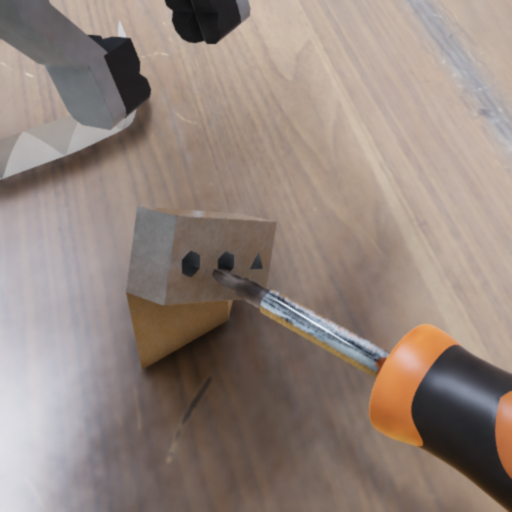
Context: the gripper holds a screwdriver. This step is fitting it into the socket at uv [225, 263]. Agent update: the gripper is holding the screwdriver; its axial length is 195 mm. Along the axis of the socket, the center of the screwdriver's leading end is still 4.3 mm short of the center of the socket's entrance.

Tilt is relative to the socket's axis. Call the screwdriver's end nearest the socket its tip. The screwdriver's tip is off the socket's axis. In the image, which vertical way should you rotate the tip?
Down

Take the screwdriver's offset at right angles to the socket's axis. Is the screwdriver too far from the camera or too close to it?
Too close to the camera, by 9.5 mm.

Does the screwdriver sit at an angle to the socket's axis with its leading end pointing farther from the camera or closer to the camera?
closer

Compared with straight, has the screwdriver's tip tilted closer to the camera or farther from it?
Closer to the camera.
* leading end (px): (214, 271)
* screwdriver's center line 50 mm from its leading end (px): (333, 337)
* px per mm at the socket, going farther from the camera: 1.9
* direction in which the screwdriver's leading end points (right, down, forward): [-0.73, -0.37, 0.57]
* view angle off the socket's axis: 49°
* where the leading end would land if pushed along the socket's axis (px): (205, 269)
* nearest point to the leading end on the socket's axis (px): (234, 266)
